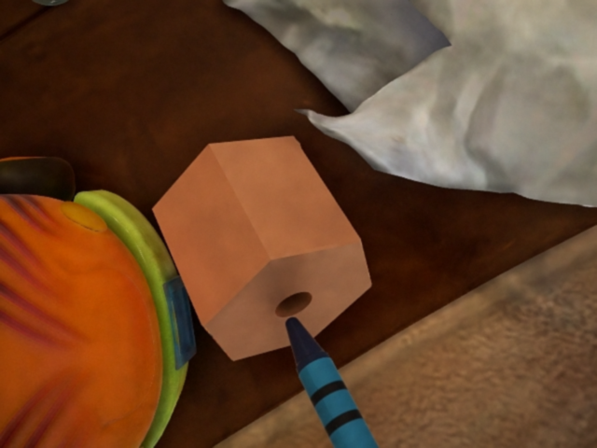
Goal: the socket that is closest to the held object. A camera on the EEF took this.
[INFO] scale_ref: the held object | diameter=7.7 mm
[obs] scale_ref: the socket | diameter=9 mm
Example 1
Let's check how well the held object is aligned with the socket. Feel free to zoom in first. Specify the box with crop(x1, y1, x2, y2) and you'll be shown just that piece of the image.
crop(170, 268, 350, 448)
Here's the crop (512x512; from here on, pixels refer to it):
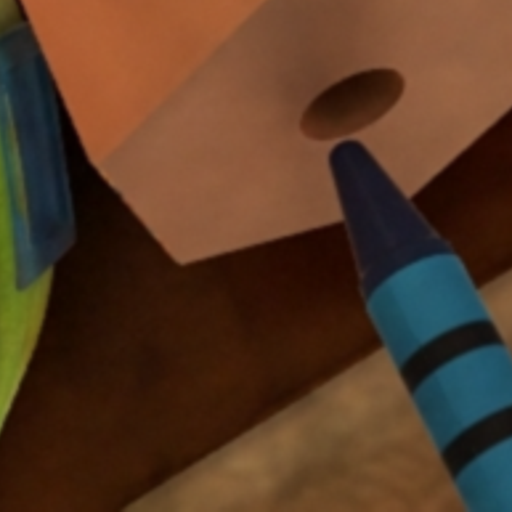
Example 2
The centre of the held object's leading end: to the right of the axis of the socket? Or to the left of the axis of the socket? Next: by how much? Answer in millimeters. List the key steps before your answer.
Leading end at [341, 145], socket at [352, 105]
Gap along the axis ≈ 2.5 mm
Pushed straight in, it lands at [328, 119]
Its miss has a component of 28.5 px left
Scale that way ≈ 13.03 px/mm
Offset = 28.5 / 13.03 = 2.2 mm
=> 2.2 mm left
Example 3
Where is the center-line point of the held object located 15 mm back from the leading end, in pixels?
[429, 314]
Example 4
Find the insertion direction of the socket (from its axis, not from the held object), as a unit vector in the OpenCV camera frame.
[-0.43, -0.72, 0.55]
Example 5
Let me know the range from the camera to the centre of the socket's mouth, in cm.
14.2 cm
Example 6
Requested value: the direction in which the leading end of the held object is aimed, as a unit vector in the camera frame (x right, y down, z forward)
[-0.43, -0.73, 0.53]
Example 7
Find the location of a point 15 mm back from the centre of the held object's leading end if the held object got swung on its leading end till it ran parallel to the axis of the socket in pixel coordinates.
[429, 312]
